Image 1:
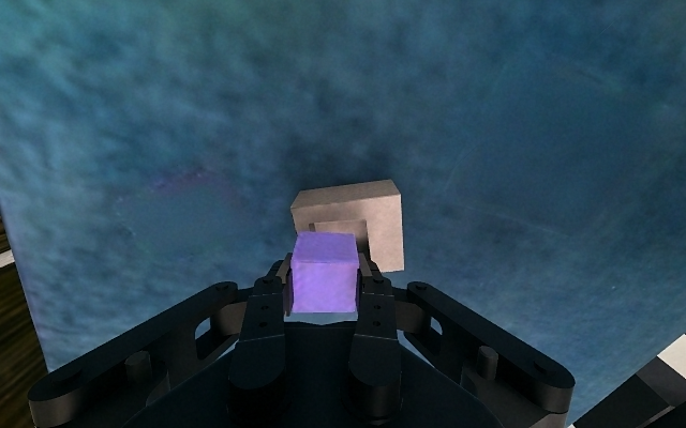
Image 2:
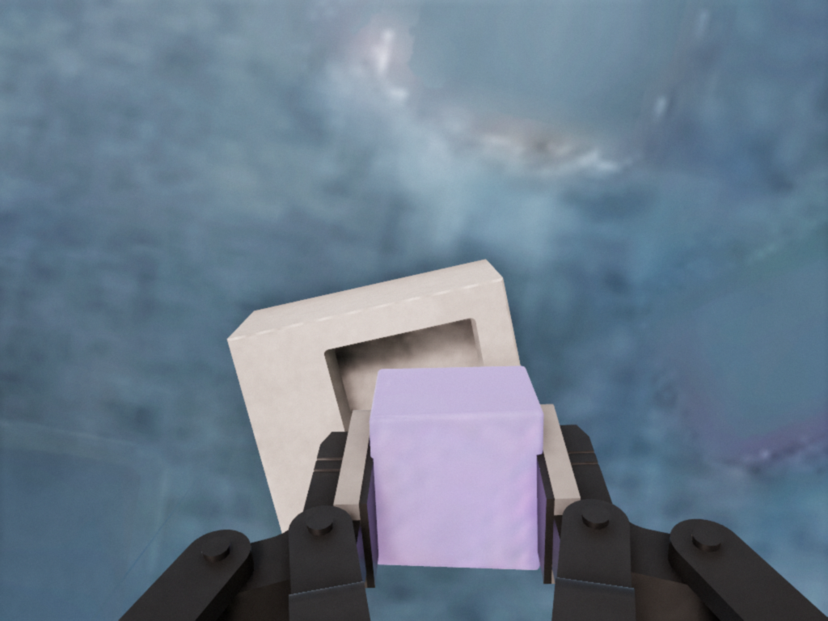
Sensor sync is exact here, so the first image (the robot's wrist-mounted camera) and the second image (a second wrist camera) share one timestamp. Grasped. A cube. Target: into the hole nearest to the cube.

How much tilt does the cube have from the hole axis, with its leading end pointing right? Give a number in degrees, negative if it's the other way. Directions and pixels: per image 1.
-4

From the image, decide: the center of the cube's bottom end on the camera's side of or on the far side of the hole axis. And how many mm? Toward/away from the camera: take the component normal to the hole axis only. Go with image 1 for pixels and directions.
camera's side, 1.9 mm

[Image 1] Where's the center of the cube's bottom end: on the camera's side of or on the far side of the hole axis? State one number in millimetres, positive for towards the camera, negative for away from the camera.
+1.9

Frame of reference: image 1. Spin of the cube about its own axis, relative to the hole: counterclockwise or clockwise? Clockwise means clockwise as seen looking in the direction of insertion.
clockwise

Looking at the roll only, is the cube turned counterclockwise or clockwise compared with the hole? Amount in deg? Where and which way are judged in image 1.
clockwise, 10 degrees
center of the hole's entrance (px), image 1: x=340, y=244
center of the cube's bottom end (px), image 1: x=326, y=254
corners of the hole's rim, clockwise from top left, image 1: x=307, y=223, x=366, y=216, x=371, y=264, x=317, y=270
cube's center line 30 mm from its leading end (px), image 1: x=325, y=283
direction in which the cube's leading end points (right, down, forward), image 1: [-0.04, -0.40, 0.91]
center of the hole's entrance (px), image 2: x=415, y=403
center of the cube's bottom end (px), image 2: x=453, y=432
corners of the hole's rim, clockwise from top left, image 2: x=323, y=350, x=474, y=317, x=503, y=454, x=357, y=485
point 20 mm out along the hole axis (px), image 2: x=416, y=429
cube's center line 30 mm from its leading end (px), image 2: x=454, y=482
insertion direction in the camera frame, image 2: [-0.02, -0.20, 0.98]
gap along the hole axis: 17.3 mm
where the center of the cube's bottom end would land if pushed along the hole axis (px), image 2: x=448, y=410
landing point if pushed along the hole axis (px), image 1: x=328, y=241

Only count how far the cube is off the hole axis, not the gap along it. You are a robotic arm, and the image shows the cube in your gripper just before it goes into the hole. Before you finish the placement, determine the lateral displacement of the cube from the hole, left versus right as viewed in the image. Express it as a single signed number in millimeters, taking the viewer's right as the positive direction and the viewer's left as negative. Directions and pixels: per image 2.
+9.2 mm

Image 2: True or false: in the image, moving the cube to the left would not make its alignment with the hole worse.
True
